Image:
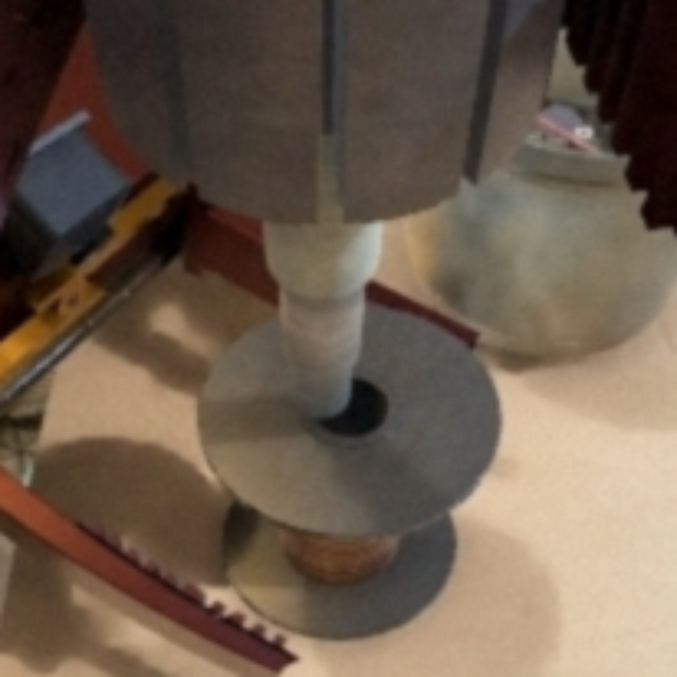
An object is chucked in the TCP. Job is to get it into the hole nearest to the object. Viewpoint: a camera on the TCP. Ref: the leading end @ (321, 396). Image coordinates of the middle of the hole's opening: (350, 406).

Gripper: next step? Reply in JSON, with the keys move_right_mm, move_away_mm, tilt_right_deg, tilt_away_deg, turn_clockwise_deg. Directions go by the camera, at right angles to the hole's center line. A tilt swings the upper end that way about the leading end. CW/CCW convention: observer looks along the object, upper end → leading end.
{"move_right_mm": 5.3, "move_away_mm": 1.9, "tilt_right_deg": 0, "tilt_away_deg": 10, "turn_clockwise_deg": 0}
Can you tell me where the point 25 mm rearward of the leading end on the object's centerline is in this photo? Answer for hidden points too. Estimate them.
(321, 328)
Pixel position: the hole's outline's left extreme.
(312, 404)
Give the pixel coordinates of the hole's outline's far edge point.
(351, 377)
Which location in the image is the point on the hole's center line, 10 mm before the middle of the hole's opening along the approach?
(352, 375)
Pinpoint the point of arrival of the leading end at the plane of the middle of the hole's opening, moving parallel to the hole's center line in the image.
(320, 413)
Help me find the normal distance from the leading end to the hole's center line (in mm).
5.6 mm
